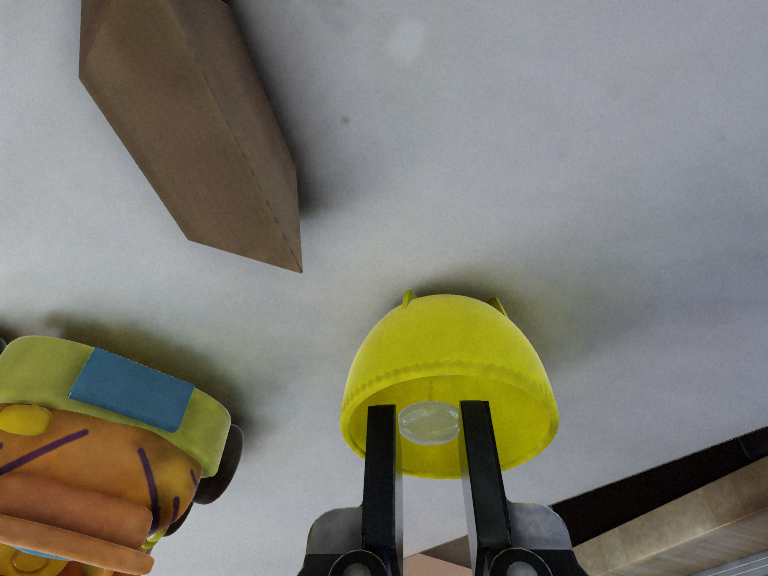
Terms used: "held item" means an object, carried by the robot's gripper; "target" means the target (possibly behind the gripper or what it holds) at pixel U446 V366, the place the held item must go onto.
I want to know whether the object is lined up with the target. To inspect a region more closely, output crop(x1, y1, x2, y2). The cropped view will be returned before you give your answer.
crop(350, 290, 510, 450)
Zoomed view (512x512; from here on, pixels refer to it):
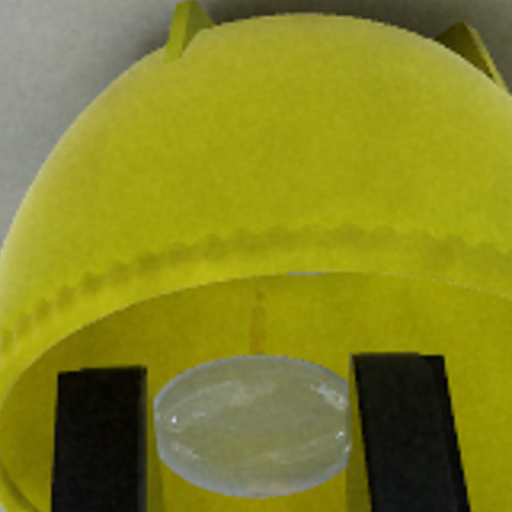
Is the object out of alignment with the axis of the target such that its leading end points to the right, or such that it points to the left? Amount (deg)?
0°
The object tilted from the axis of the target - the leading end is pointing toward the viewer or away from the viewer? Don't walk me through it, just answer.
toward
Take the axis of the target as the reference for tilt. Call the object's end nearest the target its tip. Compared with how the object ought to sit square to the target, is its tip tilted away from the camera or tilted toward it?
Toward it
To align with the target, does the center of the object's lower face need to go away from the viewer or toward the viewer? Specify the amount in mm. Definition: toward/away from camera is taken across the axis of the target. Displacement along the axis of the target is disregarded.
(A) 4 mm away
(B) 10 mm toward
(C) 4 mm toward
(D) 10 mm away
A
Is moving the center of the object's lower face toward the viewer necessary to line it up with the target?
no
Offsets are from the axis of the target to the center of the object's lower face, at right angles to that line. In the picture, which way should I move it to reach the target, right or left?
right
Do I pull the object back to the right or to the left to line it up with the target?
right
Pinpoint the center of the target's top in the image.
(308,244)
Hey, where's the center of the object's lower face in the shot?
(257,396)
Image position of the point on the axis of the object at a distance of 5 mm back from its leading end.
(259,451)
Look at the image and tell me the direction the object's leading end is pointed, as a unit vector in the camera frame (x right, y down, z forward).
[0.02, -0.78, 0.63]
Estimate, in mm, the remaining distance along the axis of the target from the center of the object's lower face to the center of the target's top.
19 mm
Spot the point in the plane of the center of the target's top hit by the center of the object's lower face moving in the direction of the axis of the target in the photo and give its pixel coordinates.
(249,220)
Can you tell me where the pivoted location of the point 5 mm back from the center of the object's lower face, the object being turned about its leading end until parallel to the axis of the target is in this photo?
(259,448)
